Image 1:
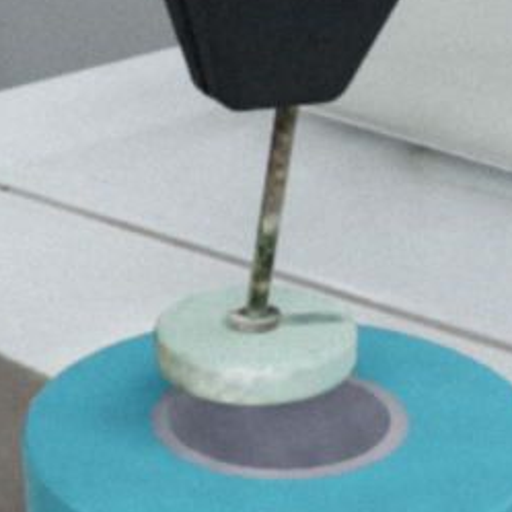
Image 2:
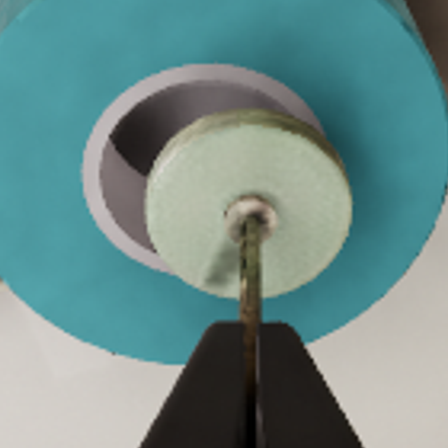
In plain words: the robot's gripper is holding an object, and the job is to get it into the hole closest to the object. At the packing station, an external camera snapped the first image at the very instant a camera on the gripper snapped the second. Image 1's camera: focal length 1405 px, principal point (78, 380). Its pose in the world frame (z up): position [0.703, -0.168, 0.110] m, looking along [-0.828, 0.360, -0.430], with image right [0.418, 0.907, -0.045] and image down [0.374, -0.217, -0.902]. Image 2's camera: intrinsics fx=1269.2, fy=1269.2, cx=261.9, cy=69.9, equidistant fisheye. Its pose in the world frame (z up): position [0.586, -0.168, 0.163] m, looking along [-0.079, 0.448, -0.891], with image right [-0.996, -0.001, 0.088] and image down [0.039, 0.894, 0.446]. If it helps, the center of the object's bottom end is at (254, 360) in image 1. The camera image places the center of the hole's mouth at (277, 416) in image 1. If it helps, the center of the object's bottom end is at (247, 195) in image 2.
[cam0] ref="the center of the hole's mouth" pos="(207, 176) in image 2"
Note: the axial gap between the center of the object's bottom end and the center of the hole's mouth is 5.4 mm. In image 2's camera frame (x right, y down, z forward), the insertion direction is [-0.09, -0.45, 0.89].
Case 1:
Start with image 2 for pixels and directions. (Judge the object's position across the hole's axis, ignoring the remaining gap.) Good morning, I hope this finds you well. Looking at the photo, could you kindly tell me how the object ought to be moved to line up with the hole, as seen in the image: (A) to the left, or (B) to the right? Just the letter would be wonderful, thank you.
A

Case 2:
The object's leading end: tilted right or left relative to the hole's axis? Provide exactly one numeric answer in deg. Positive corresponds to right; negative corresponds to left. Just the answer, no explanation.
1

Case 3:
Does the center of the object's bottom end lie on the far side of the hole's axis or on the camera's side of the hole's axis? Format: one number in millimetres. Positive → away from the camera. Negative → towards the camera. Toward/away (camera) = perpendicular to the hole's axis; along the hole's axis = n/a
-0.2

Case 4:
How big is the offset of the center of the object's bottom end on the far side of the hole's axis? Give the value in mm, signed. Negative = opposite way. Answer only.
-0.2

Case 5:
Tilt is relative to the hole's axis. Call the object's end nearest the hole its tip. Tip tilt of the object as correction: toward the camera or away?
As correction, the tip should be tilted 2° toward the camera.

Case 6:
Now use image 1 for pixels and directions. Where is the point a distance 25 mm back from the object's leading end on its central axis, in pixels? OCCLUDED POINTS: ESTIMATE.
(254, 151)

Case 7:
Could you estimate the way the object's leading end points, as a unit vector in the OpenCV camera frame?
[0.06, 0.89, 0.46]

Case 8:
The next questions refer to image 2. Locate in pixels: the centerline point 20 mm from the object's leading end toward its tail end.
(257, 297)

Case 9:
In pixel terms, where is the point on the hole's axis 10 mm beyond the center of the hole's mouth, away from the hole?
(211, 223)

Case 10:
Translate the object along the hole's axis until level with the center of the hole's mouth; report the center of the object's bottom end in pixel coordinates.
(243, 170)

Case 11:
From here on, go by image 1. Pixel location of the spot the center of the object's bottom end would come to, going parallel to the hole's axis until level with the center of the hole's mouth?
(254, 402)
